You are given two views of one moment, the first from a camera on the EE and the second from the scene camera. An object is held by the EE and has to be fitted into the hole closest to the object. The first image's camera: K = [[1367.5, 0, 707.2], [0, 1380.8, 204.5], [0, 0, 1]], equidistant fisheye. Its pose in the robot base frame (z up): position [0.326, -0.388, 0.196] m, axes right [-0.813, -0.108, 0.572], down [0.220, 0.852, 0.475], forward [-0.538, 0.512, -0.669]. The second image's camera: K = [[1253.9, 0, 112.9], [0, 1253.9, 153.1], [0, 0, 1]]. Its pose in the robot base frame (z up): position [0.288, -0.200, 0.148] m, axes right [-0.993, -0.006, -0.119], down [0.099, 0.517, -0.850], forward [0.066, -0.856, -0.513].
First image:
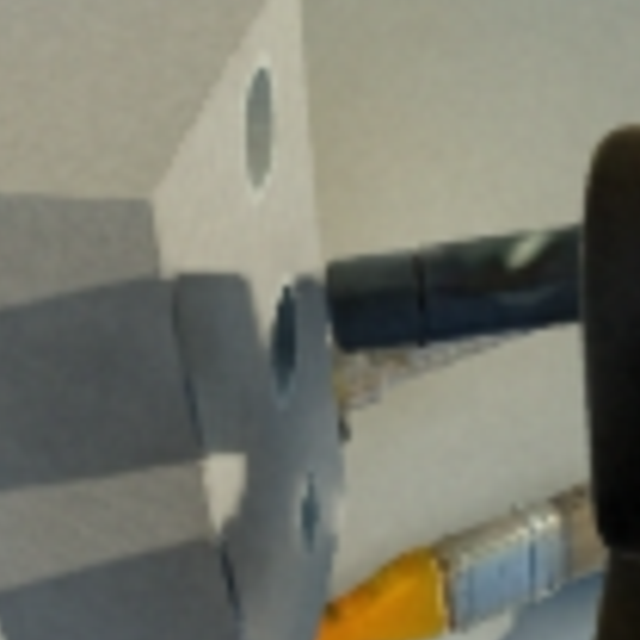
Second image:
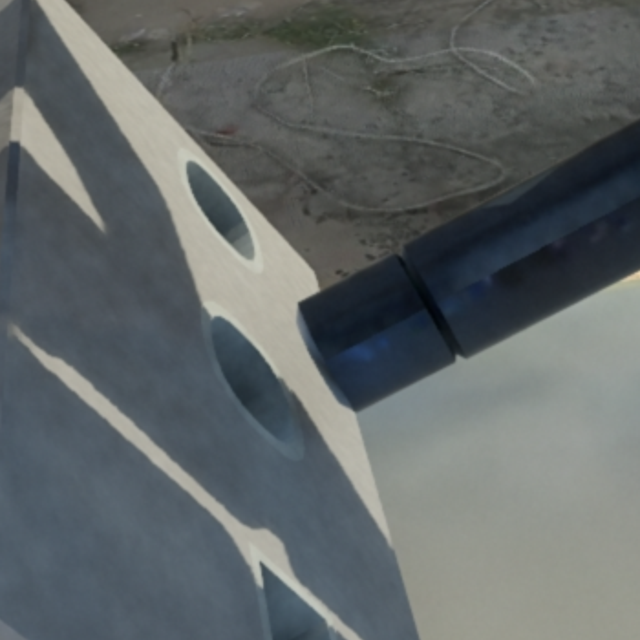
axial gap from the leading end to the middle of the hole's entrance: 5 mm
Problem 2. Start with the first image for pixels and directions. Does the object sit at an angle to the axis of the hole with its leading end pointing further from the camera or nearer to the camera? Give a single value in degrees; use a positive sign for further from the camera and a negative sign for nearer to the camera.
-5
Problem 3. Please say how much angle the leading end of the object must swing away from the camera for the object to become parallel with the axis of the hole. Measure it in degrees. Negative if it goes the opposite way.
+5
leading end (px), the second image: [317, 362]
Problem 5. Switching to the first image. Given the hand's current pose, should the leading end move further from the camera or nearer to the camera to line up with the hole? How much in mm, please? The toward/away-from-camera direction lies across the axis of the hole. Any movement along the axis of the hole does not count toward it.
nearer, 2 mm
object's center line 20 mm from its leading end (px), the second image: [511, 261]
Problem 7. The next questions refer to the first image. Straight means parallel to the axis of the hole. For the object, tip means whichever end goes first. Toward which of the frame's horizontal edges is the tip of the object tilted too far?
Toward the bottom edge
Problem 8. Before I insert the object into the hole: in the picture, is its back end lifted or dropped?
Lifted
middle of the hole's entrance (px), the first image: [284, 341]
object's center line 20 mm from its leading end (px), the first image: [491, 285]
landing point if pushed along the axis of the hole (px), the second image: [275, 388]
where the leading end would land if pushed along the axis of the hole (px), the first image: [289, 306]
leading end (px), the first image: [329, 308]
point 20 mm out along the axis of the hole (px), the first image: [448, 349]
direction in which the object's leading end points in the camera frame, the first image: [-0.98, 0.13, -0.17]
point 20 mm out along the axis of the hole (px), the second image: [436, 263]
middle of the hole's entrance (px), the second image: [252, 378]
